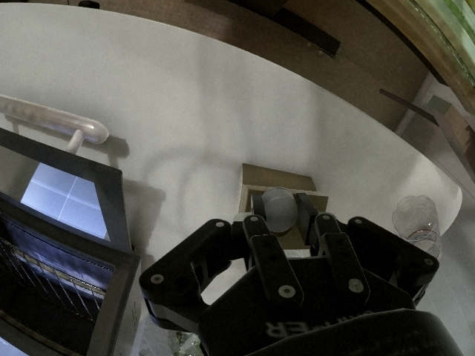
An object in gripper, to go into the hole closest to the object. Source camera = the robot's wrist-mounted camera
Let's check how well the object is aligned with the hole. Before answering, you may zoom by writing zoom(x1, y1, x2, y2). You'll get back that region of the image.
zoom(190, 150, 320, 280)
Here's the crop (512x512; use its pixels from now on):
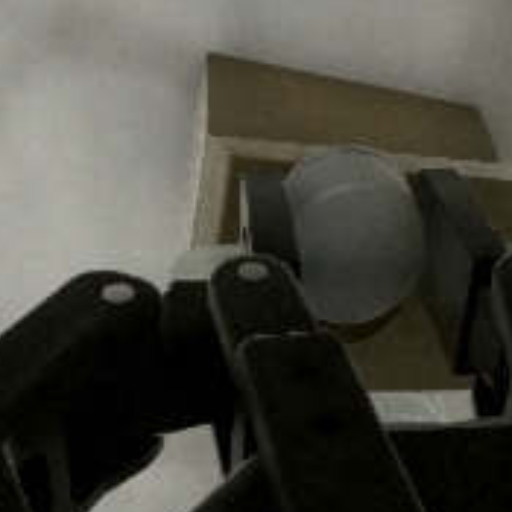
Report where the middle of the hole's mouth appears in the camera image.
(352, 277)
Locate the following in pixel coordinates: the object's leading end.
(342, 215)
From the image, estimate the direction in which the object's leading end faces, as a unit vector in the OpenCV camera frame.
[0.02, -0.32, 0.95]
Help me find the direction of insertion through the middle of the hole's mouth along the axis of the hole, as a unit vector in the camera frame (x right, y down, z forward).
[-0.20, -0.16, 0.97]
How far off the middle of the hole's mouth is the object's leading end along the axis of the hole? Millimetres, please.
9 mm
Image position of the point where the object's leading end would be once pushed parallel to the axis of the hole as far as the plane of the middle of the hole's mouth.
(327, 204)
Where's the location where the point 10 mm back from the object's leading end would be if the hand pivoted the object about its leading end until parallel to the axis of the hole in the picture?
(362, 230)
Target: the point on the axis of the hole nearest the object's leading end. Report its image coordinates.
(368, 291)
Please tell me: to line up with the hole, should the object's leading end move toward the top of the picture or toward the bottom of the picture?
Down
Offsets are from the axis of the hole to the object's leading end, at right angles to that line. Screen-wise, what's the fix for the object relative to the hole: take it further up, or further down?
Take it further down on the screen.
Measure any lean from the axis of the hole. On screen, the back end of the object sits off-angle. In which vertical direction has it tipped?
Down
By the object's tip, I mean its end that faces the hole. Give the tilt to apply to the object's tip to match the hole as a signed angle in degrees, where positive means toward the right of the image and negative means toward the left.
-13°
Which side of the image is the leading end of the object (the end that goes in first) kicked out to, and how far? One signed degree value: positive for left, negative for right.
-13°
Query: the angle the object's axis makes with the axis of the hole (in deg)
16°
